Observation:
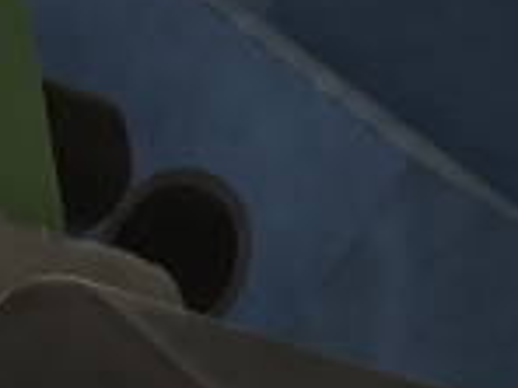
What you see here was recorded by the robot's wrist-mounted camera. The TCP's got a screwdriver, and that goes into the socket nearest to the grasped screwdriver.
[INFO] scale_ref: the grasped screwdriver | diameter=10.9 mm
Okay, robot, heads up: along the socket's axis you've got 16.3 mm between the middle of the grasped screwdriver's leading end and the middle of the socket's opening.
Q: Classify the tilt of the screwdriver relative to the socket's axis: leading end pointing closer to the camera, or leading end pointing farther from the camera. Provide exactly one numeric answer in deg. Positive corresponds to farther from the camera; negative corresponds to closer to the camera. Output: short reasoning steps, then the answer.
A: If it were straight, the screwdriver would be seen about 39° from end-on
It's seen about 54° from end-on
Its tail end leans 54 - 39 = 15° farther from the camera, so its leading end points closer to the camera
Answer: -15

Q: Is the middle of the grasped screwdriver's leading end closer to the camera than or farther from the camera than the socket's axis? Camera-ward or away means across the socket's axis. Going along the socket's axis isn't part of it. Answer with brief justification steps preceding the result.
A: Leading end at x=109, y=177, socket at x=171, y=257
Gap along the axis ≈ 16.3 mm
Pushed straight in, it lands at x=227, y=235
Its miss has a component of 40.8 px closer to the camera
Scale that way ≈ 10.42 px/mm
Offset = 40.8 / 10.42 = 3.9 mm
Answer: Closer
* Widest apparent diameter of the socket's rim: 154 px
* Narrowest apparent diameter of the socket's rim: 124 px
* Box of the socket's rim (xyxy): [108, 183, 237, 332]
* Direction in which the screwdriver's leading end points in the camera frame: [0.80, 0.26, 0.55]
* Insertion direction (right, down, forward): [0.60, 0.29, 0.74]
